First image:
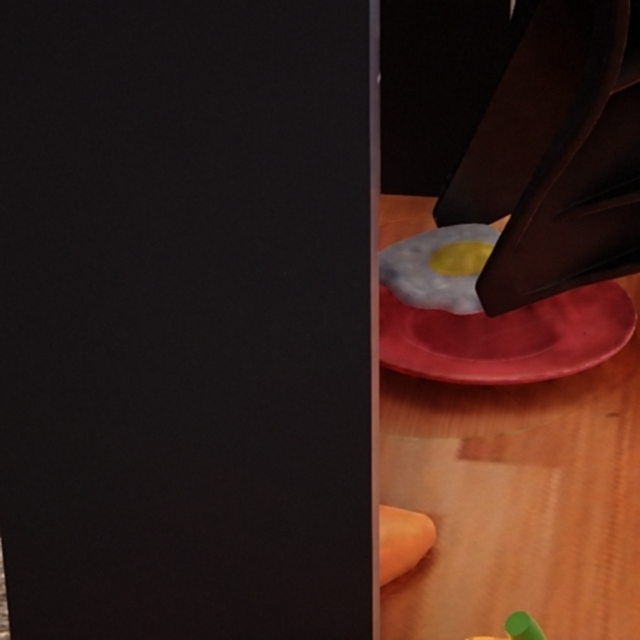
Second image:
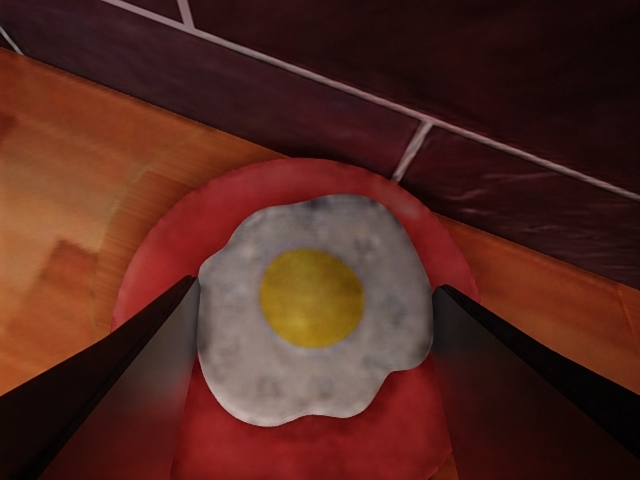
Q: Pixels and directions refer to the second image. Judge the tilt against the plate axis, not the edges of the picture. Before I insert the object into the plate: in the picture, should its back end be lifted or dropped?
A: Dropped
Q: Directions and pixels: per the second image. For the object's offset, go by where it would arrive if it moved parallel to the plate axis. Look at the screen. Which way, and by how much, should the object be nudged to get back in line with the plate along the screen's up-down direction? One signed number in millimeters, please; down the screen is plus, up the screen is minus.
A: +5.4 mm
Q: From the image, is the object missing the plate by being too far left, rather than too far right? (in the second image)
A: No
